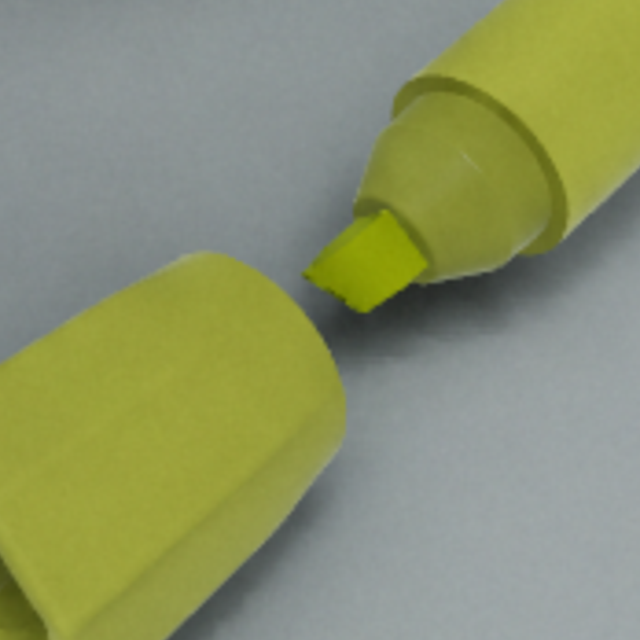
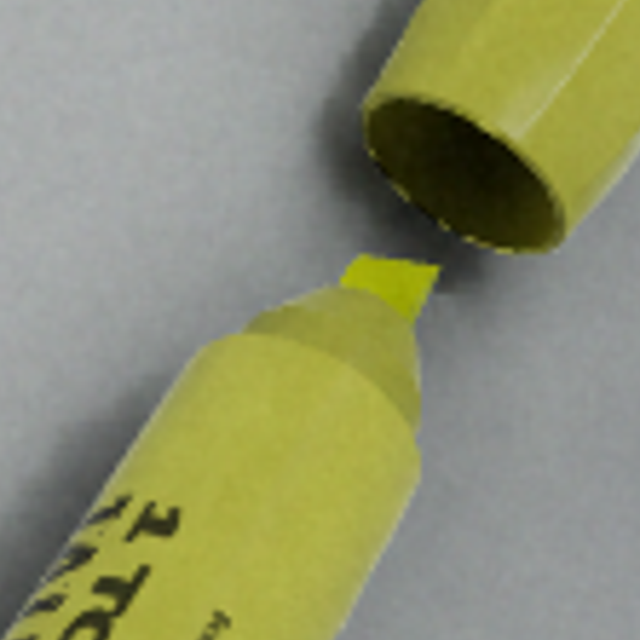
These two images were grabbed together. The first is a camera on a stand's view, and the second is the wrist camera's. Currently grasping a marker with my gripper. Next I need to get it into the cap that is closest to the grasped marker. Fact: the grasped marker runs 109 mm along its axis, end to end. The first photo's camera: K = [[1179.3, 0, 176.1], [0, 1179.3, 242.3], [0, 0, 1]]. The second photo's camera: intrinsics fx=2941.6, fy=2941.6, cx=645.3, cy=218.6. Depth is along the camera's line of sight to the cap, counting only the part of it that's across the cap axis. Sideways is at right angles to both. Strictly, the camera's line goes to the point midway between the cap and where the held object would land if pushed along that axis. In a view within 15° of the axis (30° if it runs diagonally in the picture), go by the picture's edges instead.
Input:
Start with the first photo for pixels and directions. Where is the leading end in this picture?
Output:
(319, 296)
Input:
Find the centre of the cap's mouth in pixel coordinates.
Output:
(251, 359)
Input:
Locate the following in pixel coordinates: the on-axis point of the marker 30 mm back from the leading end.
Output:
(589, 56)
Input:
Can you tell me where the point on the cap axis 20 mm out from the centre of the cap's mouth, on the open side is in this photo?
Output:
(430, 221)
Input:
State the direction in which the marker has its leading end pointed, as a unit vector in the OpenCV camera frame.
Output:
[-0.73, 0.60, -0.33]
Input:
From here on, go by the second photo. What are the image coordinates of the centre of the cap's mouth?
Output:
(461, 176)
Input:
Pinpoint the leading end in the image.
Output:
(412, 259)
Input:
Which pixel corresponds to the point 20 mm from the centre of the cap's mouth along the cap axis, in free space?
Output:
(297, 406)
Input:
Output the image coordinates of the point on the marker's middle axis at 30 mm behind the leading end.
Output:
(207, 602)
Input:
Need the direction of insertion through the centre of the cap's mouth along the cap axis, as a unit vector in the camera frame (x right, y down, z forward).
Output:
[0.49, -0.73, 0.48]
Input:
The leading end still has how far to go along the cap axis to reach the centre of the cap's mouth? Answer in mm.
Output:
7 mm
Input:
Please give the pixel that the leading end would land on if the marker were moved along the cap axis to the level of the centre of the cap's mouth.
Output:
(469, 178)
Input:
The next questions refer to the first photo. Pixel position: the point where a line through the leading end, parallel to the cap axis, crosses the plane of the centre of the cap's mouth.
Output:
(248, 350)
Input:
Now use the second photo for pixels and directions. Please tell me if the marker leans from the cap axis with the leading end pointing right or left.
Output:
left
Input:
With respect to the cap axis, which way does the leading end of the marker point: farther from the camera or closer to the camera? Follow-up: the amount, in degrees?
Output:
farther, 14°
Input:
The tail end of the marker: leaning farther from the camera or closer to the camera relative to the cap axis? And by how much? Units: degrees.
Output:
closer, 14°
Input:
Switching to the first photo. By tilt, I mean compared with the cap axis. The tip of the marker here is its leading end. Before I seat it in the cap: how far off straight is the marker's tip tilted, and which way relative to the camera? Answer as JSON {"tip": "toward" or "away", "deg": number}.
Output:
{"tip": "away", "deg": 14}
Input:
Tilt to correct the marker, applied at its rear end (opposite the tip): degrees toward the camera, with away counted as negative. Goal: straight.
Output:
-14°
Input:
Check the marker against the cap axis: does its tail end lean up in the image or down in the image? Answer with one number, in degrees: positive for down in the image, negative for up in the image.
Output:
-4
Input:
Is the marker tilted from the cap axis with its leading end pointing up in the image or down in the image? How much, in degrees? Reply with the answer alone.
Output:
down, 4°
